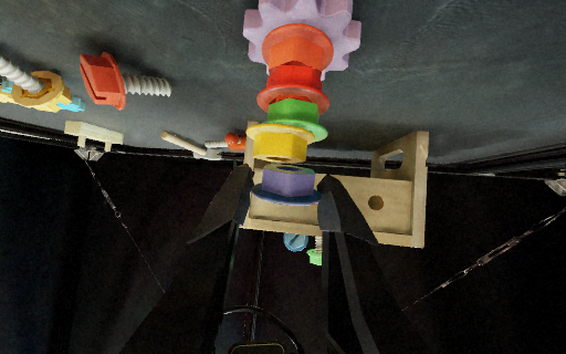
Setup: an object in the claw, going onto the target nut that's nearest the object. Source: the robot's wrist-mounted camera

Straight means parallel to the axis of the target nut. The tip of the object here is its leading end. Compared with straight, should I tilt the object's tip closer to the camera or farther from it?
Farther from the camera.
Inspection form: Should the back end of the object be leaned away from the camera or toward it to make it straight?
The back end should be leaned 14° toward the camera.
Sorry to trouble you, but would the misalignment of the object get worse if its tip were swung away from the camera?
No
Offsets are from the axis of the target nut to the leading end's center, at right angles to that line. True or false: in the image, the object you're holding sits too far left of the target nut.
False
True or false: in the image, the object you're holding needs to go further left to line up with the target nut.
True
